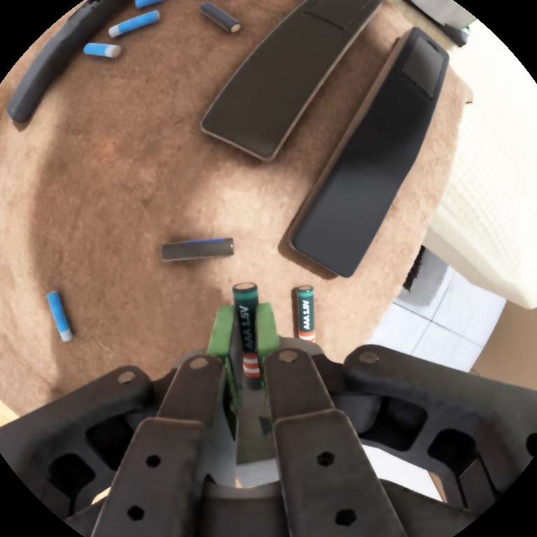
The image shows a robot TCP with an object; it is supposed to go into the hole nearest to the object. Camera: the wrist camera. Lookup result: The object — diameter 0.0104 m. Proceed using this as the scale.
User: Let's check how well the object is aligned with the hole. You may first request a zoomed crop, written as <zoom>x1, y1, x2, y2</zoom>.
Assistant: <zoom>200, 290, 320, 410</zoom>
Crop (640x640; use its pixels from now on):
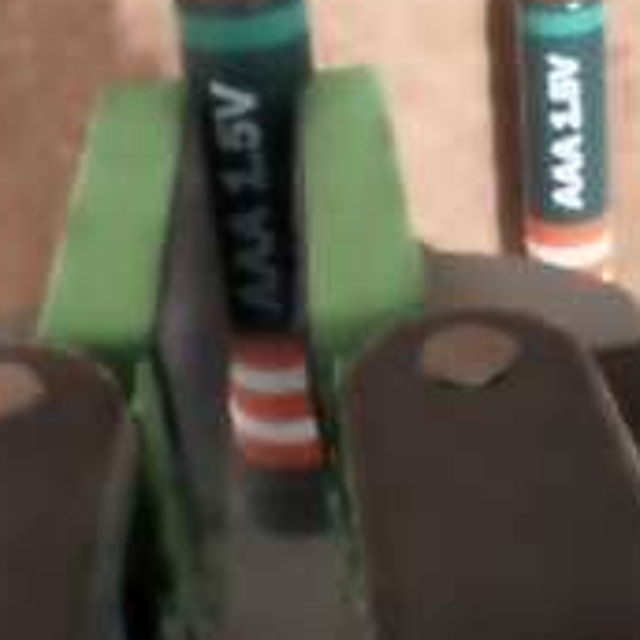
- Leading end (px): (295, 440)
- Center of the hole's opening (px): (303, 489)
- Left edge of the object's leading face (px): (239, 447)
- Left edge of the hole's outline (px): (234, 497)
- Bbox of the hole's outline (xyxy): [234, 445, 373, 537]
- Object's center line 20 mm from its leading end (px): (270, 255)
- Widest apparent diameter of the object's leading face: 112 px
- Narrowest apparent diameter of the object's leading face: 69 px
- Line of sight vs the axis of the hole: 48°
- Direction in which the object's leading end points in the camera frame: [0.08, 0.97, 0.23]
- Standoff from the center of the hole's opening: 4.4 mm
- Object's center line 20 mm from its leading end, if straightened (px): (270, 256)
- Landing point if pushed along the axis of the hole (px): (301, 476)

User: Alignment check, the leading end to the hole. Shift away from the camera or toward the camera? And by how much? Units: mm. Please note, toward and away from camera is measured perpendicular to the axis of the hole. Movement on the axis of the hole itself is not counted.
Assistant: Toward, 2.0 mm

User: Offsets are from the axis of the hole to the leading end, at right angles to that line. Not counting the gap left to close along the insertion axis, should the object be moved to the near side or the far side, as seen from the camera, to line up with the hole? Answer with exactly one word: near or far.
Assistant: near
